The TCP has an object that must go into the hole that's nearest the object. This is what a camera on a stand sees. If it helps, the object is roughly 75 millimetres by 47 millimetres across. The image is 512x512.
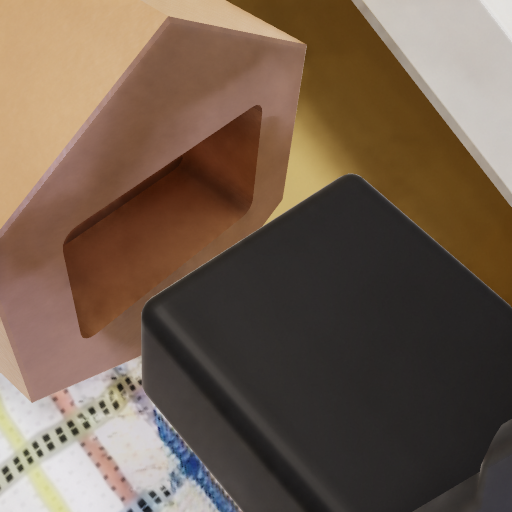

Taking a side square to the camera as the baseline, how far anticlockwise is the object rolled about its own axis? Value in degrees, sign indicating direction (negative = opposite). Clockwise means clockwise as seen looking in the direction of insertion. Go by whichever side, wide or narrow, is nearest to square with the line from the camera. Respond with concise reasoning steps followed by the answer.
Across its leading end, its midline runs from [137, 345] to [331, 215]
Square to the camera, that would run from [150, 365] to [335, 185]
So it's rolled about 28° clockwise
So: -28
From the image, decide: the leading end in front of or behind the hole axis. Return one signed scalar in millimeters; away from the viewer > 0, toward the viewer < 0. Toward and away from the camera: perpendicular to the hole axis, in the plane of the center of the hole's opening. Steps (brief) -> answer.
Leading end at [243, 274], hole at [173, 220]
Gap along the axis ≈ 27.5 mm
Pushed straight in, it lands at [173, 223]
Its miss has a component of 0.7 px away from the viewer
Scale that way ≈ 1.64 px/mm
Offset = 0.7 / 1.64 = 0.4 mm
So: 0.4
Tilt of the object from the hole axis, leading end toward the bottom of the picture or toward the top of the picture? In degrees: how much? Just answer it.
9° up
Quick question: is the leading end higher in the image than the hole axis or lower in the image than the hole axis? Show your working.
Leading end at [243, 274], hole at [173, 220]
Gap along the axis ≈ 27.5 mm
Pushed straight in, it lands at [173, 223]
Its miss has a component of 2.4 px toward the bottom of the picture
Scale that way ≈ 3.4 px/mm
Offset = 2.4 / 3.4 = 0.7 mm
So: Lower
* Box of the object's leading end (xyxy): [137, 166, 349, 381]
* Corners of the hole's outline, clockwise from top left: [59, 237], [263, 99], [251, 209], [82, 344]
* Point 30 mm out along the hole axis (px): [251, 277]
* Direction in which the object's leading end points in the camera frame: [-0.66, -0.66, 0.36]
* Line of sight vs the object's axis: 70°
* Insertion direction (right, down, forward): [-0.76, -0.54, 0.37]
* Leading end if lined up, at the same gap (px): [244, 272]
